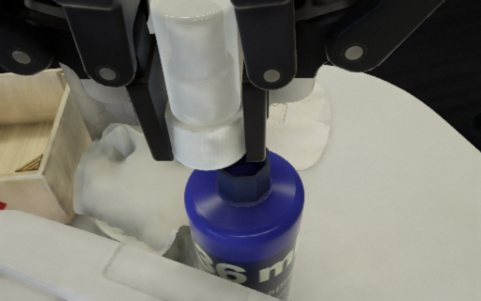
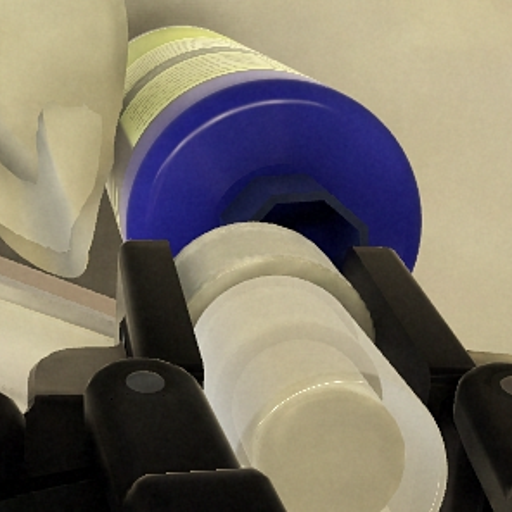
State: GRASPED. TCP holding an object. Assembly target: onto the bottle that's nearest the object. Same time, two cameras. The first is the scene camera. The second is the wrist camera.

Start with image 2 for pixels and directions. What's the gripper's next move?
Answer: Move the object 1.09 cm to the right and 0.45 cm toward the top of the picture. Then push it straight on.
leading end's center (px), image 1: (210, 140)
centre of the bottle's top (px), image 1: (242, 158)
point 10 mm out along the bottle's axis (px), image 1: (242, 139)
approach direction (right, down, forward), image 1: [0.03, 0.69, 0.73]
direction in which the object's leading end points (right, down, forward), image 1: [0.03, 0.68, 0.73]
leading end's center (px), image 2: (249, 317)
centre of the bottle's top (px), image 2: (302, 258)
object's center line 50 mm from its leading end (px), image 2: (339, 475)
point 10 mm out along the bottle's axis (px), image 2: (318, 276)
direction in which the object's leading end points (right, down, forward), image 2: [-0.05, -0.13, 0.99]
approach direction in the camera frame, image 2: [-0.05, -0.13, 0.99]
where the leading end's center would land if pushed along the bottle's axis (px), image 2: (231, 287)
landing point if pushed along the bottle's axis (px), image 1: (213, 167)
